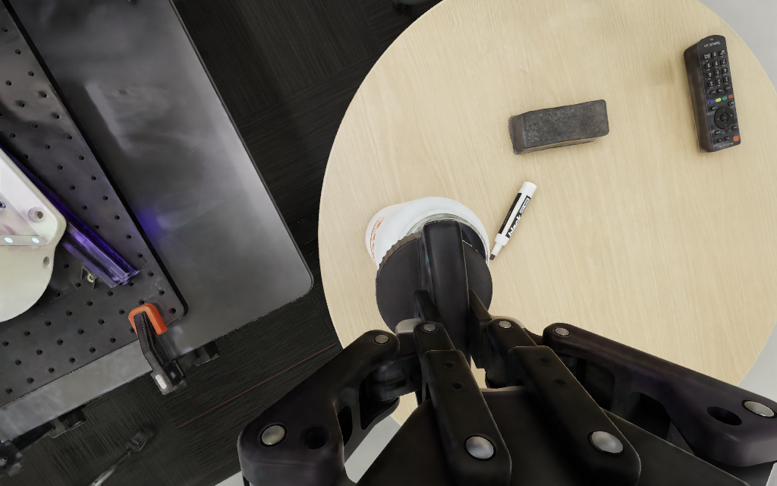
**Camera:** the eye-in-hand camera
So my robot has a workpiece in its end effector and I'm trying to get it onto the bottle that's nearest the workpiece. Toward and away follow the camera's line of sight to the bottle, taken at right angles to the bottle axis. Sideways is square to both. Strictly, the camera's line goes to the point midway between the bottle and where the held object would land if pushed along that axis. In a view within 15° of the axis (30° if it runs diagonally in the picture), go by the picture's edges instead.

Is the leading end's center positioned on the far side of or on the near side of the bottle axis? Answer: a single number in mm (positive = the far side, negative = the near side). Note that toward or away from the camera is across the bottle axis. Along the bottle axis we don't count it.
-9
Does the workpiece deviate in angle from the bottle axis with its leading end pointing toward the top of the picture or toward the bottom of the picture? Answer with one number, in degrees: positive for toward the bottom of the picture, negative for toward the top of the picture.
-7
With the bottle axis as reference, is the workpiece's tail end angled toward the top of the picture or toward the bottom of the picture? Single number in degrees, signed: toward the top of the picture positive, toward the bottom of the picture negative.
-7
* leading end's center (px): (428,282)
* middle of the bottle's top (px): (448,259)
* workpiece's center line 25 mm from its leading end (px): (436,295)
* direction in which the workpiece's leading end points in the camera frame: [-0.04, -0.18, 0.98]
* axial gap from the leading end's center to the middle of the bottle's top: 16 mm
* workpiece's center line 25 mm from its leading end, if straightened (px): (439,290)
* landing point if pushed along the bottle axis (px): (423,277)
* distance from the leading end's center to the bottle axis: 21 mm
